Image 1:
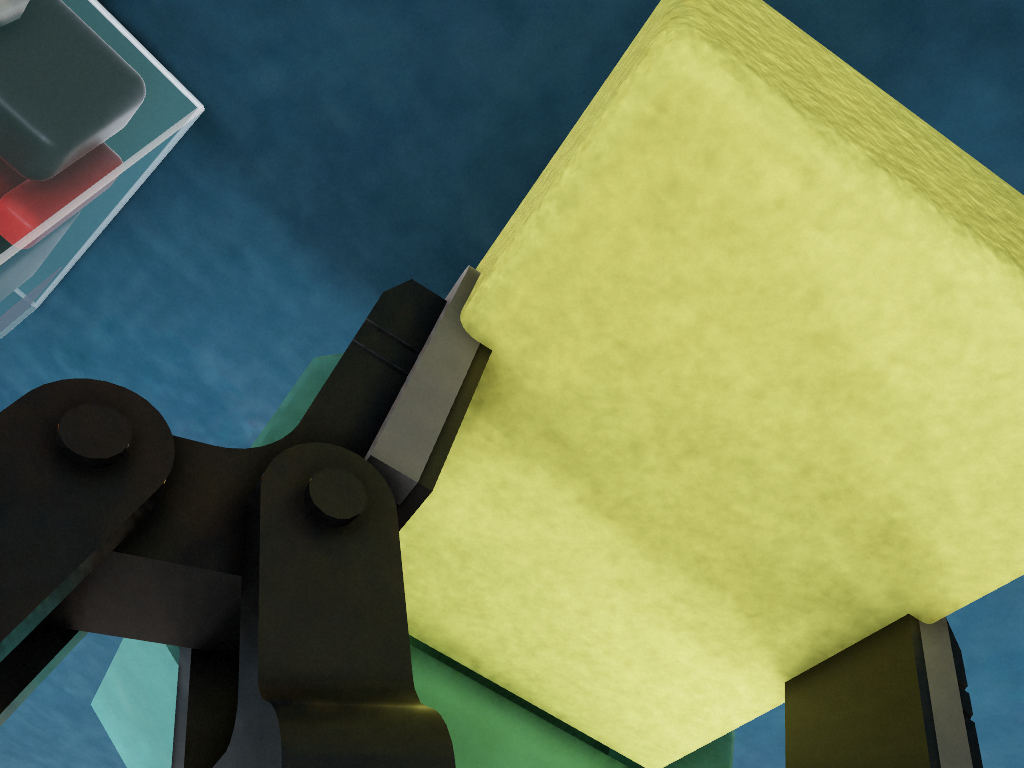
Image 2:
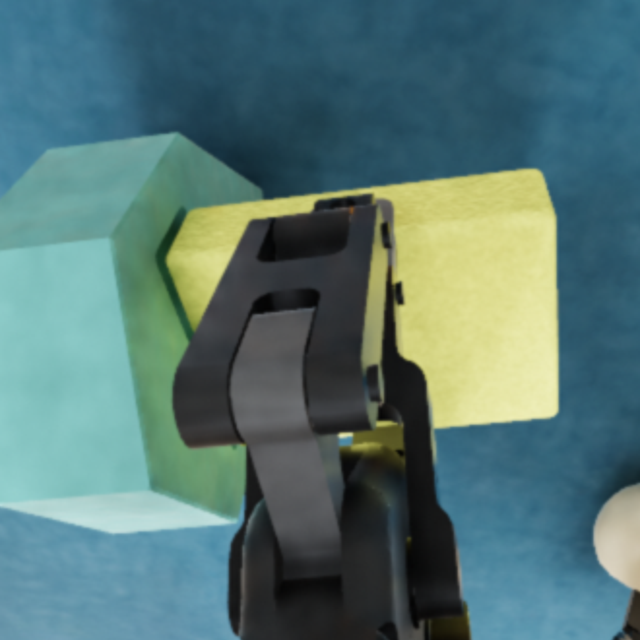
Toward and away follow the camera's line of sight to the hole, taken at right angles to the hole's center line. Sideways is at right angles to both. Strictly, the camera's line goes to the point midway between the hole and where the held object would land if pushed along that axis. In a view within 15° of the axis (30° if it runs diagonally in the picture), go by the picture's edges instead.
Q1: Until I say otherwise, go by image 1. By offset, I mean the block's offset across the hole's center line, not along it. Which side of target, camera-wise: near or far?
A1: Near.
